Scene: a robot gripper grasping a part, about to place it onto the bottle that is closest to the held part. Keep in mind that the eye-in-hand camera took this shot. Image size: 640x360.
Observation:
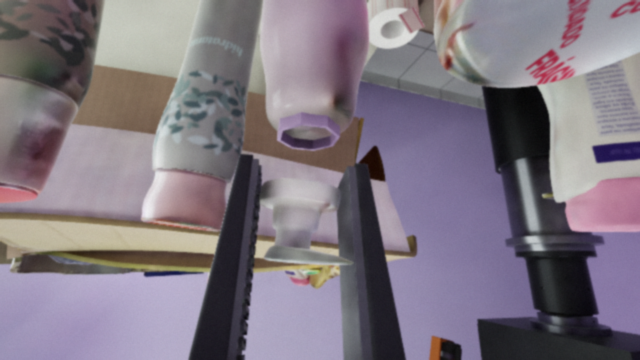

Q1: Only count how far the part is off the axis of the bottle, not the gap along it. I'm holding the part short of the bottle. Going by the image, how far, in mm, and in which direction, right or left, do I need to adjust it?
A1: 1.7 mm, right
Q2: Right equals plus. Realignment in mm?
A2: 1.7 mm
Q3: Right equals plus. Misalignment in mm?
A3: -1.7 mm
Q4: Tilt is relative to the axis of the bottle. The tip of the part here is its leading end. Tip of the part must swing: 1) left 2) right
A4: 1
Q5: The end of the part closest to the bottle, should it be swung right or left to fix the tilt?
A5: It should be swung left.
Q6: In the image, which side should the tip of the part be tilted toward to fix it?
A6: Left
